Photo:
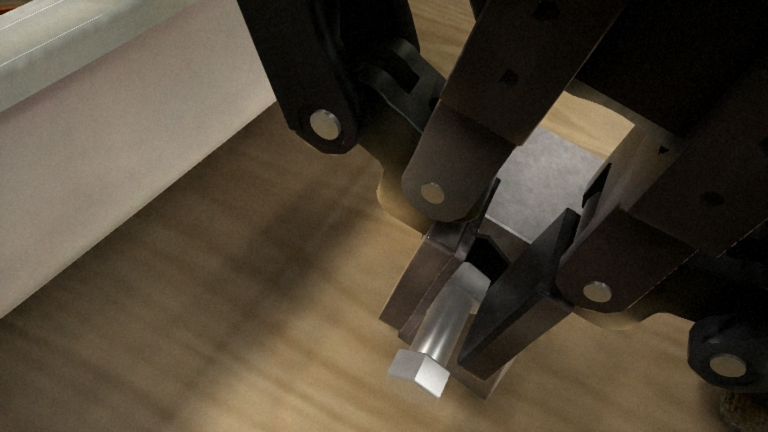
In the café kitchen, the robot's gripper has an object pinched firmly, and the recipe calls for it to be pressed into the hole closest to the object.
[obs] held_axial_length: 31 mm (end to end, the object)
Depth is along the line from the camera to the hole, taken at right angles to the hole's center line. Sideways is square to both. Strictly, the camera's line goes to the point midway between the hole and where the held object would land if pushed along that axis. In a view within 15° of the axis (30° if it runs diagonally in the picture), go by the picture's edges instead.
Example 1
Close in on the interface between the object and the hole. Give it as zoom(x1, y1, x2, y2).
zoom(290, 160, 560, 430)
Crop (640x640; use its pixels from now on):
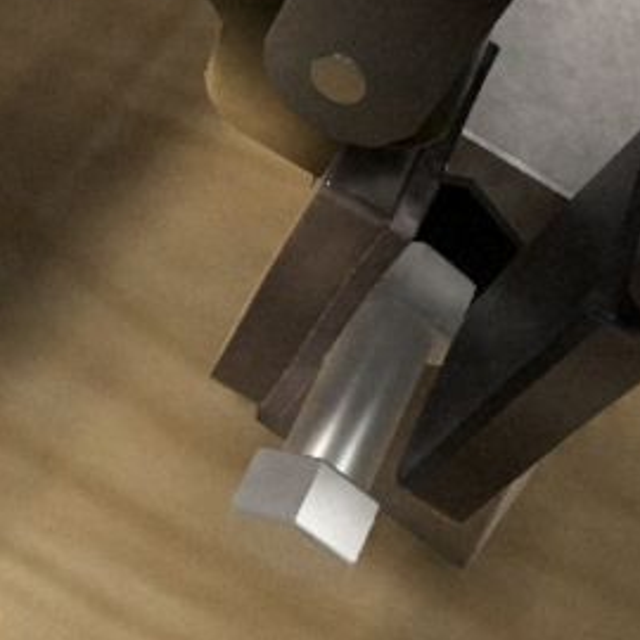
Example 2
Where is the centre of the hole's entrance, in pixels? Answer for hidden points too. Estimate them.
(449, 238)
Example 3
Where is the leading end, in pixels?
(416, 274)
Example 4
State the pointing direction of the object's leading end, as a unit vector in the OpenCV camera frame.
[0.44, -0.73, 0.53]
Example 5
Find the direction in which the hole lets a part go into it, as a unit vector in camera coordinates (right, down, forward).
[0.60, -0.56, 0.57]
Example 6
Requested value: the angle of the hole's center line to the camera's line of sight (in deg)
52°
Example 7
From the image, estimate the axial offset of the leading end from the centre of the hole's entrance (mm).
4.2 mm
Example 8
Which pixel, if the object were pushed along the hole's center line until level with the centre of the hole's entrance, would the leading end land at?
(438, 249)
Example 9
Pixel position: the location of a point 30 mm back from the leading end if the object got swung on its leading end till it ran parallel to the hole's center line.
(235, 484)
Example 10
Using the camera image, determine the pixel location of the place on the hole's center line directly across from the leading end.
(427, 263)
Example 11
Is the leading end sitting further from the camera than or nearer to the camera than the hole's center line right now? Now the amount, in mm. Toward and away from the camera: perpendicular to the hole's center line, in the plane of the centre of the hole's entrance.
Further, 2.6 mm
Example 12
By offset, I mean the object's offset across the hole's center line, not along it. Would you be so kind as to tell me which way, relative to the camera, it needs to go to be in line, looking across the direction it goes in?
Toward the camera
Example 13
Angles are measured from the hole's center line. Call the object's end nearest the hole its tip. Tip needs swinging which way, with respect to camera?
Away from the camera.
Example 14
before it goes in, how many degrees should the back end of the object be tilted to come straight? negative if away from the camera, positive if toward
+4°
